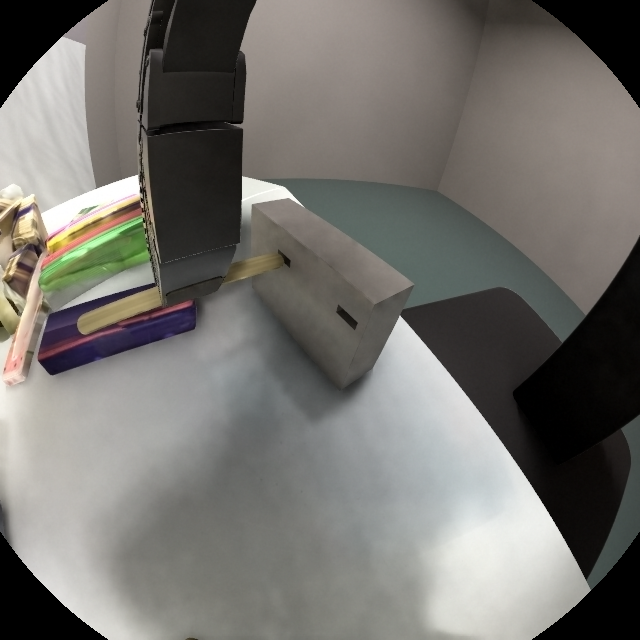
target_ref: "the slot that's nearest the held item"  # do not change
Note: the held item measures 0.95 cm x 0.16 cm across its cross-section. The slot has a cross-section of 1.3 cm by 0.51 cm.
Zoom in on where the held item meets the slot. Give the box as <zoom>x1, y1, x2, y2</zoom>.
<zoom>200, 210, 300, 310</zoom>
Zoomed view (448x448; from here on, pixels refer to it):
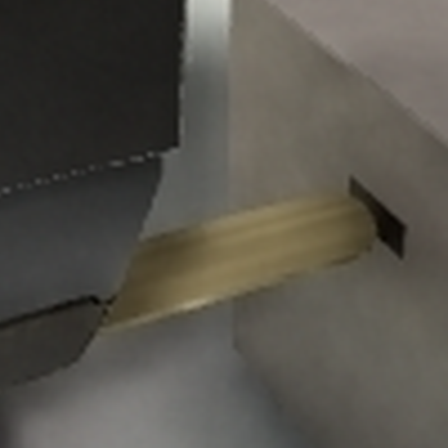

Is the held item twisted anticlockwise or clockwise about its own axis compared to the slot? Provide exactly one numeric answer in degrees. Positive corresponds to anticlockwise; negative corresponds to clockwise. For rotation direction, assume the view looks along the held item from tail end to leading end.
-22

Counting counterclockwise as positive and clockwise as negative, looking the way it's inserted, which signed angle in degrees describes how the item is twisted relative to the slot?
-22°

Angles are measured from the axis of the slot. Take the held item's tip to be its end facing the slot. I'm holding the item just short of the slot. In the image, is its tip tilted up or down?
Down

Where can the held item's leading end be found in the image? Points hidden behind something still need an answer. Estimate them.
(369, 218)

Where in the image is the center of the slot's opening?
(375, 216)

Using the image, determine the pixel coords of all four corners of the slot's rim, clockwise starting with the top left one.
(349, 174), (406, 225), (403, 260), (347, 208)

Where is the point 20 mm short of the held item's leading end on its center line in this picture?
(221, 257)

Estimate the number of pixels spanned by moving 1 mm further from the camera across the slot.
3.8

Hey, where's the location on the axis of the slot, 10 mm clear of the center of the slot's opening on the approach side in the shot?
(304, 238)

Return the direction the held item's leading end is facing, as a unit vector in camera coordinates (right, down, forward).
[0.78, -0.33, 0.54]

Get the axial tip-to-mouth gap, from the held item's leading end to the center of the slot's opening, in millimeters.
1.0 mm

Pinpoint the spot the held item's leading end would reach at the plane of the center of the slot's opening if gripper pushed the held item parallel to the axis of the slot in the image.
(376, 216)

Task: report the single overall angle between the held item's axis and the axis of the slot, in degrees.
2°

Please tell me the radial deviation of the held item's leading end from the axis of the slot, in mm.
0.2 mm
